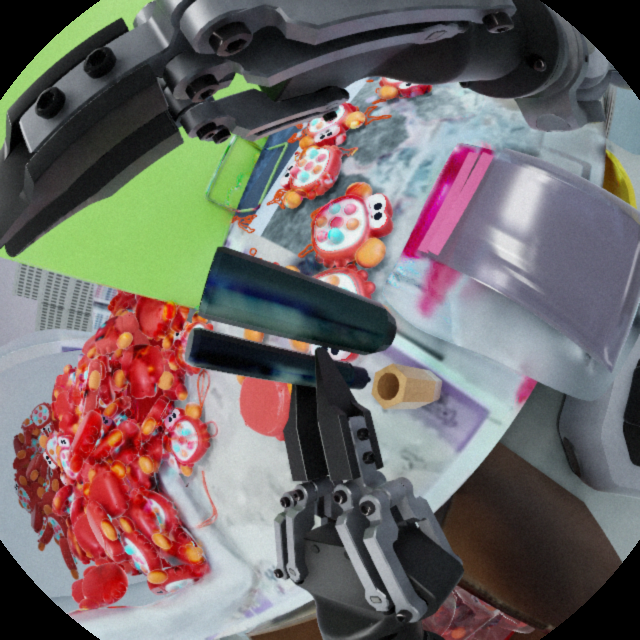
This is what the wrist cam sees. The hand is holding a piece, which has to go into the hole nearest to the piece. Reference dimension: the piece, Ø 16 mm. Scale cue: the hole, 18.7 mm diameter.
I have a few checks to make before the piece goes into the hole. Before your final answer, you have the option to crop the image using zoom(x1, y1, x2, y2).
zoom(290, 300, 440, 450)
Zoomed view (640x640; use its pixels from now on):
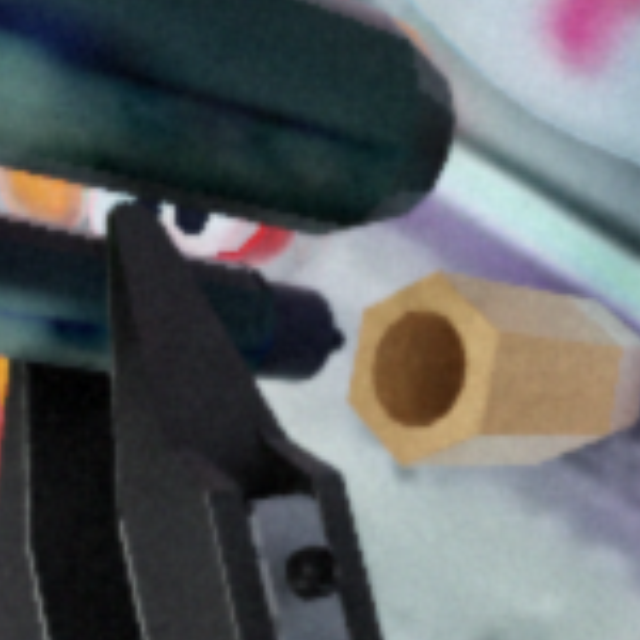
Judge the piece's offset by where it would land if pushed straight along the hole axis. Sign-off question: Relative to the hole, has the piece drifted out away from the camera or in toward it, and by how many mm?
In toward the camera, 5 mm
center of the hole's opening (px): [418, 368]
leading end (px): [340, 341]
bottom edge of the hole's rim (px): [410, 428]
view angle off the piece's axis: 40.6°
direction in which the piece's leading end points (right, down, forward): [0.77, 0.25, 0.59]
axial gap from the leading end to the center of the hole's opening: 24 mm
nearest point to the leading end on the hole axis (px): [313, 357]
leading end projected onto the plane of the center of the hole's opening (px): [443, 353]
